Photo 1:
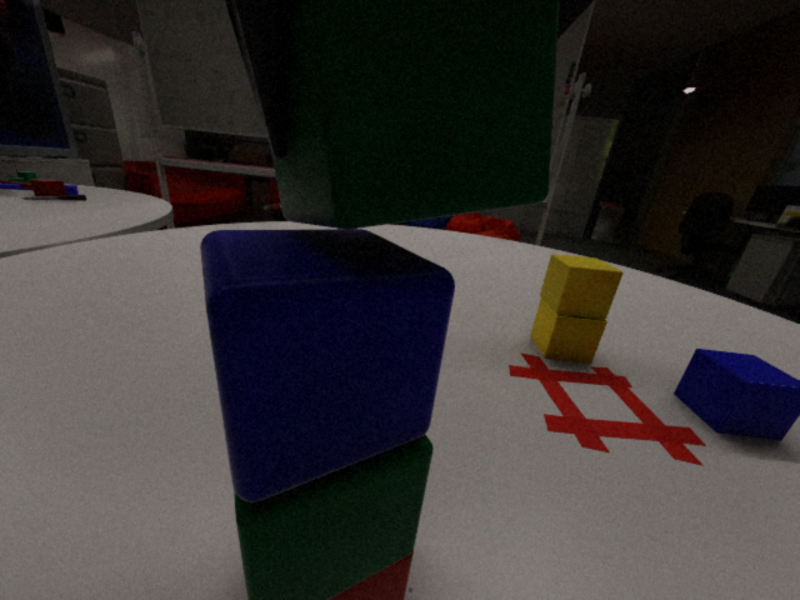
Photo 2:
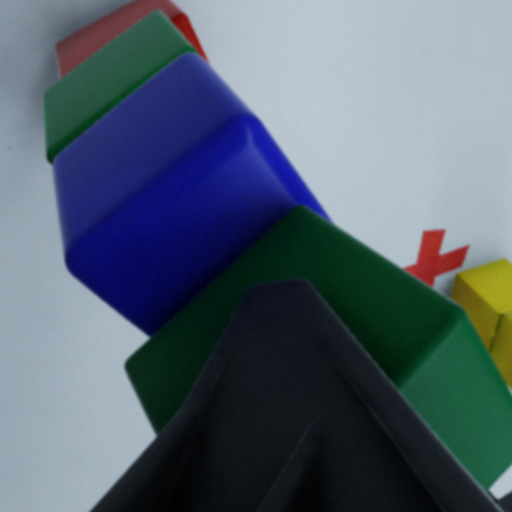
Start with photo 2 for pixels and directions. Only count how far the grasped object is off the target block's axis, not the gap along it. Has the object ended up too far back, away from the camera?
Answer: Yes

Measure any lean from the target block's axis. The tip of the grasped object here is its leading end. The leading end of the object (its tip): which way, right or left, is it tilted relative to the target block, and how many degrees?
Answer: Left, 7°

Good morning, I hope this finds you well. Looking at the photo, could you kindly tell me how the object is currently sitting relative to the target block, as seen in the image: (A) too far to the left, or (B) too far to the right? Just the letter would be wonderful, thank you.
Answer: B

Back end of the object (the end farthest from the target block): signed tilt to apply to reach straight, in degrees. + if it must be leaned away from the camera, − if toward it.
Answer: 9°

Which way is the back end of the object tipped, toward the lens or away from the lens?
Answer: Toward the lens

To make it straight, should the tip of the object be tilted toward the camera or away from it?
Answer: The tip should be tilted 9° toward the camera.
